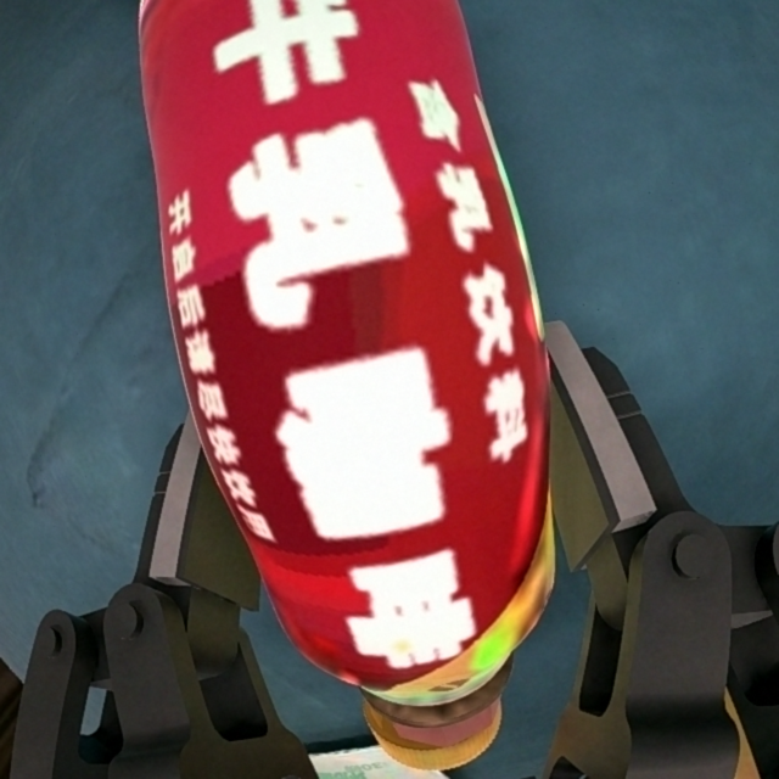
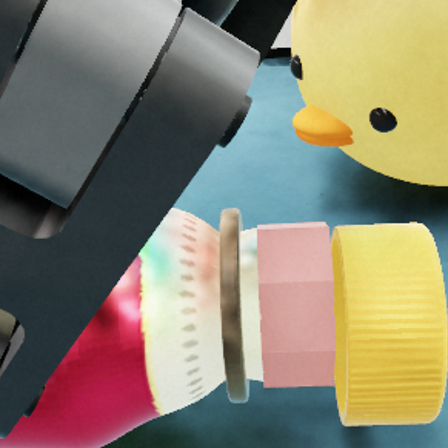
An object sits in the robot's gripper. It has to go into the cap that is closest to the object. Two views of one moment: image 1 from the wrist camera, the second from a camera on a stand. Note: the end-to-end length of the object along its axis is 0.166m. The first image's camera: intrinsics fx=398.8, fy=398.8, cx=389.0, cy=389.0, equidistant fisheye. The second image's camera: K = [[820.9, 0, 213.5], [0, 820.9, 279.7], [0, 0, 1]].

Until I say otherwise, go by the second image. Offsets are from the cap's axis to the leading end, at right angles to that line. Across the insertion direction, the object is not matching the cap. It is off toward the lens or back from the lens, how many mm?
Back from the lens, 1.3 mm.
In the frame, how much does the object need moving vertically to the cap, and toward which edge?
4.5 mm, toward the bottom edge
